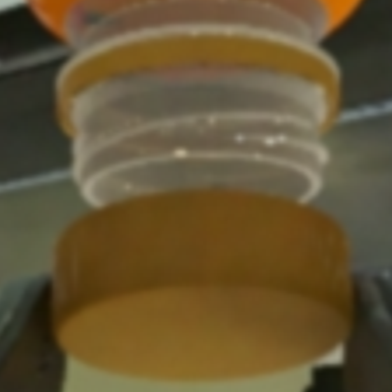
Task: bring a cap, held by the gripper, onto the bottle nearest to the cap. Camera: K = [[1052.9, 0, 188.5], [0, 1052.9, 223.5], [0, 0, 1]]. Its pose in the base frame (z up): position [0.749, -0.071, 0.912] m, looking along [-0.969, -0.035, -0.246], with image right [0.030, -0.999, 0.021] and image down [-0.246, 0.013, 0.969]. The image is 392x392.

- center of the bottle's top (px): (200, 192)
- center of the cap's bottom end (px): (200, 256)
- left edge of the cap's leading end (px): (53, 260)
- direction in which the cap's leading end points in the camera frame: [-0.02, -0.90, 0.43]
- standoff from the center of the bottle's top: 9.6 mm
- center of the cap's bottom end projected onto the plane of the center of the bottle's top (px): (198, 187)
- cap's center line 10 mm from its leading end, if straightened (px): (202, 330)
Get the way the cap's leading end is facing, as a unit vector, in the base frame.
[-0.20, 0.00, -0.98]
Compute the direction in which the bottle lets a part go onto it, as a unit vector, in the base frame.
[0.00, 0.00, -1.00]
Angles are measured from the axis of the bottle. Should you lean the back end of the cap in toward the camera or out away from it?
away
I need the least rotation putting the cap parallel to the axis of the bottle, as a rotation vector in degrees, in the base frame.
[0, -11, 0]
